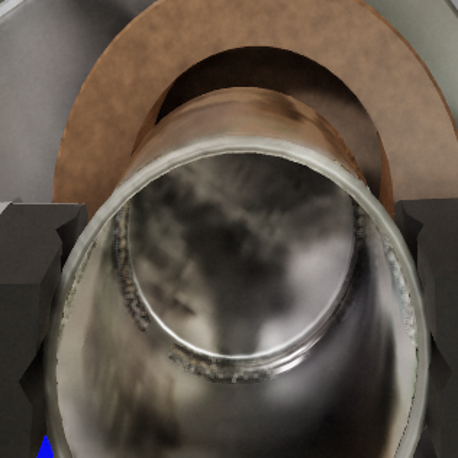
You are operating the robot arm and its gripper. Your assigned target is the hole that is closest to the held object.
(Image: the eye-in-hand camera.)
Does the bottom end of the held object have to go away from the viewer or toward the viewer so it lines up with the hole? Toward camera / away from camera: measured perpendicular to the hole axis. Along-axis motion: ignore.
Toward

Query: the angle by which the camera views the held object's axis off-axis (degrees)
28°

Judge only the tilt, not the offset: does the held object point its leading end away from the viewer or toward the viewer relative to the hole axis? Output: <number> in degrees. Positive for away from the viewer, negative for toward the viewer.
-5

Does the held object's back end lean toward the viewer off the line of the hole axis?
No

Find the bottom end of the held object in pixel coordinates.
(242, 221)

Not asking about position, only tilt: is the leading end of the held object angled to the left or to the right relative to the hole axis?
Left

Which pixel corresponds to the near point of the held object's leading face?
(271, 86)

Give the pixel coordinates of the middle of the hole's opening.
(257, 193)

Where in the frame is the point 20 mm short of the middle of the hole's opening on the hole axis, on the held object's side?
(244, 263)

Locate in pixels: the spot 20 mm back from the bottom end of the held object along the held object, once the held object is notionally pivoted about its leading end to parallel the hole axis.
(223, 304)

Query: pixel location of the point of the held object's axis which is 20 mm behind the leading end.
(239, 326)

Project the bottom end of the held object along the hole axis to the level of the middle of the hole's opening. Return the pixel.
(244, 211)

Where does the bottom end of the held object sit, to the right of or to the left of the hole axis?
Left

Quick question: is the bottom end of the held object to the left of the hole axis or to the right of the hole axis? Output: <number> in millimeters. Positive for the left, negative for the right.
1.5
